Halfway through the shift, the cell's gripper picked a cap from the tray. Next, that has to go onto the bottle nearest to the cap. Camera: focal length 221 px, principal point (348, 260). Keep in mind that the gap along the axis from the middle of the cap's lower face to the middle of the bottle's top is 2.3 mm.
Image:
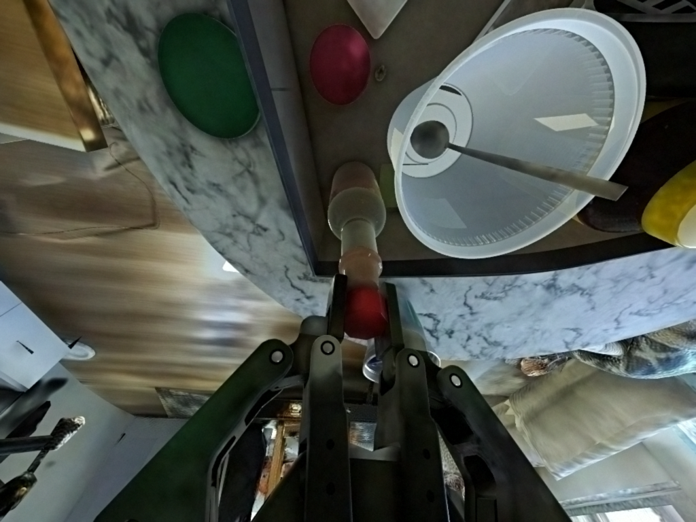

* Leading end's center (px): (363, 303)
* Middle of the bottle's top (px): (362, 290)
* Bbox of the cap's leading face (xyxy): [341, 287, 384, 317]
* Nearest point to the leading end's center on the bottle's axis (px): (362, 293)
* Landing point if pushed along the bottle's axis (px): (362, 300)
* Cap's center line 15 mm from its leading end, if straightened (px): (364, 326)
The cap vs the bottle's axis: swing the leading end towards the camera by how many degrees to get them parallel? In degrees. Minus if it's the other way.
1
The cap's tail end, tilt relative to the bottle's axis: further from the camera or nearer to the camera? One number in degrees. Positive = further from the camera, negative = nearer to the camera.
-1
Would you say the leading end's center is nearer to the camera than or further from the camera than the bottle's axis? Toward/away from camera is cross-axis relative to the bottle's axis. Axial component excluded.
Further
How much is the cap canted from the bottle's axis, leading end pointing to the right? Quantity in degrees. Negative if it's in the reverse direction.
0
